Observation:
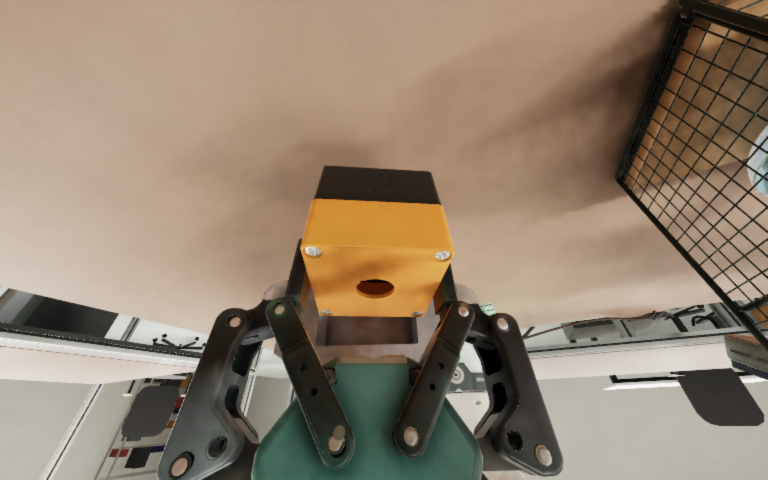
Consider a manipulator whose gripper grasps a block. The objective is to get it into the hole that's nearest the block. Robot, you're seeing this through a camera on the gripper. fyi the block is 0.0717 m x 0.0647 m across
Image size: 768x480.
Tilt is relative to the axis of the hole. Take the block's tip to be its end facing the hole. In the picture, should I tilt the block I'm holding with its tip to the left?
No

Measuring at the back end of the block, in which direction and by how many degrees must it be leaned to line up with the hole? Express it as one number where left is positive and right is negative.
+5°

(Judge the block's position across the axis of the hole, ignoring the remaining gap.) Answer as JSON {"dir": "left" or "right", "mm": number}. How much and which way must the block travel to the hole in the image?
{"dir": "left", "mm": 5.5}

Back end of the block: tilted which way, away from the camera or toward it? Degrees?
Away from the camera, 4°

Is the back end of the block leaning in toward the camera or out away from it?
away

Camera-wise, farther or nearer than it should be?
Farther

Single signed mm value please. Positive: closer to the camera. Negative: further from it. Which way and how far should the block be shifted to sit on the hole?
8.1
